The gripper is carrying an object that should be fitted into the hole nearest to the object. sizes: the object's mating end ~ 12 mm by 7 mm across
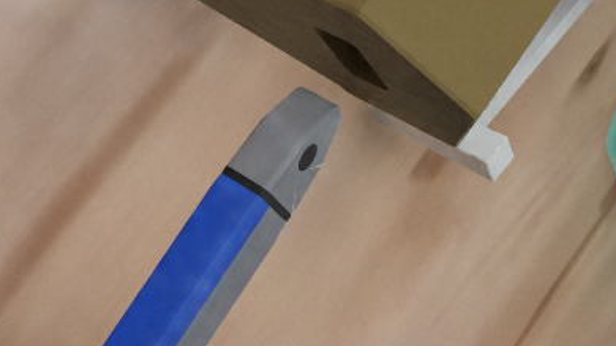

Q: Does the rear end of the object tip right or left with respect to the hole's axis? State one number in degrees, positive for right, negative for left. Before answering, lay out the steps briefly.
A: Leading end at (322, 98)
30 mm back along its center line: (193, 289)
If it were straight, that would be at (187, 285)
The difference has a component of 7.5 px right
At about 7.84 px/mm, that's 7.5 / 7.84 = 1.0 mm
Its rear end leans asin(1.0 / 30) = 2° that way, so its leading end points left
Answer: 2
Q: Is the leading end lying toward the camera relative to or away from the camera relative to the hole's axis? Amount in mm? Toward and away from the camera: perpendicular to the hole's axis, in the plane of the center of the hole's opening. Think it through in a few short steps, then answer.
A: Leading end at (322, 98), hole at (352, 59)
Gap along the axis ≈ 6.0 mm
Pushed straight in, it lands at (348, 61)
Its miss has a component of 3.9 px away from the camera
Scale that way ≈ 1.68 px/mm
Offset = 3.9 / 1.68 = 2.3 mm
Answer: away, 2.3 mm
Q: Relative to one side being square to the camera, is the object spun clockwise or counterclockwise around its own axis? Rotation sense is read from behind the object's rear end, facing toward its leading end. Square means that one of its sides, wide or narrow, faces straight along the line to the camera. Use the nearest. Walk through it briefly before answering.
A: Across its leading end, its midline runs from (301, 86) to (343, 109)
Square to the camera, that would run from (299, 83) to (344, 112)
So it's rolled about 25° counterclockwise
Answer: counterclockwise
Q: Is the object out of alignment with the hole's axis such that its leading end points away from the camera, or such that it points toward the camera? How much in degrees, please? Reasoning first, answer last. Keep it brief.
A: If it were straight, the object would be seen about 80° from end-on
It's seen about 79° from end-on
Its rear end leans 80 - 79 = 1° toward the camera, so its leading end points away from the camera
Answer: away, 1°
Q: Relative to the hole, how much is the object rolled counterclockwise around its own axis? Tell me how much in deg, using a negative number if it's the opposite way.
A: -12
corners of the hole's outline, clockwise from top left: (310, 24), (354, 45), (392, 93), (349, 72)
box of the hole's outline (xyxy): [310, 24, 392, 93]
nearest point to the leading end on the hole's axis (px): (325, 96)
